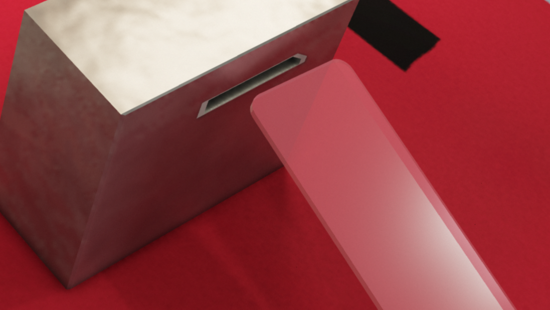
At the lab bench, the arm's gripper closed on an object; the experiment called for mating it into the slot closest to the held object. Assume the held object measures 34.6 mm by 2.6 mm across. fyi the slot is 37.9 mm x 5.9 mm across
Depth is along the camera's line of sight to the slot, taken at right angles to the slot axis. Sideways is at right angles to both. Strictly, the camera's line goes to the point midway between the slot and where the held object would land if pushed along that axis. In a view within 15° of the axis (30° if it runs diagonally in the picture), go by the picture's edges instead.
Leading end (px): [295, 78]
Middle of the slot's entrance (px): [255, 81]
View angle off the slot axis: 68.6 deg
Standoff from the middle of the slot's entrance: 7.2 mm
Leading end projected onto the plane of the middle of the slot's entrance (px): [278, 61]
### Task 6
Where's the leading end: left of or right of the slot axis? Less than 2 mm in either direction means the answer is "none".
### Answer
Right
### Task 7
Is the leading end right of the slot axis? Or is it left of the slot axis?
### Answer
Right
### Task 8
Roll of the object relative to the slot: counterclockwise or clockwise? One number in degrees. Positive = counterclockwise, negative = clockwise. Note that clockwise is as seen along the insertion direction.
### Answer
9.1
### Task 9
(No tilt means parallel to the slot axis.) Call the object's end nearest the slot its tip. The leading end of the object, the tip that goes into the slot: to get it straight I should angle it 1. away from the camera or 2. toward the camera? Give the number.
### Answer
1
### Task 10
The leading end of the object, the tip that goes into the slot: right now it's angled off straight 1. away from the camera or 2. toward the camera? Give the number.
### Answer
2
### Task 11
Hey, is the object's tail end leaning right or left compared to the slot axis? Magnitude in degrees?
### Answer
Left, 10.7 deg
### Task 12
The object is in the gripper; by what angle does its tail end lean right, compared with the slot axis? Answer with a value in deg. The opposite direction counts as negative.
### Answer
-10.7
